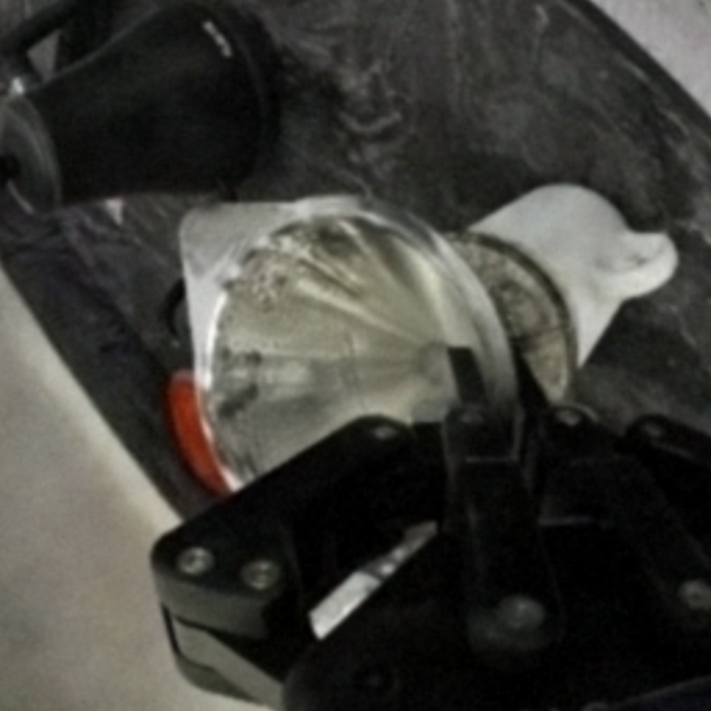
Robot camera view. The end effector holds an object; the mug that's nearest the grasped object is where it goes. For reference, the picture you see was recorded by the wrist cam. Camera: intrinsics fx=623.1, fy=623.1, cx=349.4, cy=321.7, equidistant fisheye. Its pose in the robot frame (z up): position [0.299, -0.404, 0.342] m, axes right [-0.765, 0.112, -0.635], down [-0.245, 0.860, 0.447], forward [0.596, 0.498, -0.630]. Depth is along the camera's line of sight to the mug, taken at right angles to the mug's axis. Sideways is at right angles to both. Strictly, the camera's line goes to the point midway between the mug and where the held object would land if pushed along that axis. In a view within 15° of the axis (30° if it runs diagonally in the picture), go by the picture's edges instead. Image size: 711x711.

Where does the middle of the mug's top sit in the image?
(496, 322)

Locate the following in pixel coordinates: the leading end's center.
(451, 360)

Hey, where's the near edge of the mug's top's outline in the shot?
(553, 267)

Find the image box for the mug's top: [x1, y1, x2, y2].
[419, 233, 583, 401]

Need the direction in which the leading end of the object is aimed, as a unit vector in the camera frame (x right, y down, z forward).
[0.55, -0.05, 0.83]

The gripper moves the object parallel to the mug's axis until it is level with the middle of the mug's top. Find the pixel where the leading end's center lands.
(493, 320)

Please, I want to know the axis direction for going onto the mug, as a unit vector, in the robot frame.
[0.00, 0.00, -1.00]

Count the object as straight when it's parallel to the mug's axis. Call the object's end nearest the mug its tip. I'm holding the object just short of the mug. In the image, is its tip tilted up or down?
Down

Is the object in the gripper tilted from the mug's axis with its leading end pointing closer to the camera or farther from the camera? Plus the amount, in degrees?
23.8° farther

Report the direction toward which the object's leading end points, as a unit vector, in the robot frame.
[0.09, 0.43, -0.90]

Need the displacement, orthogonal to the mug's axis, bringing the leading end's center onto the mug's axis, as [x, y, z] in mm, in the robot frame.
[-1.4, 0.2, 0.0]
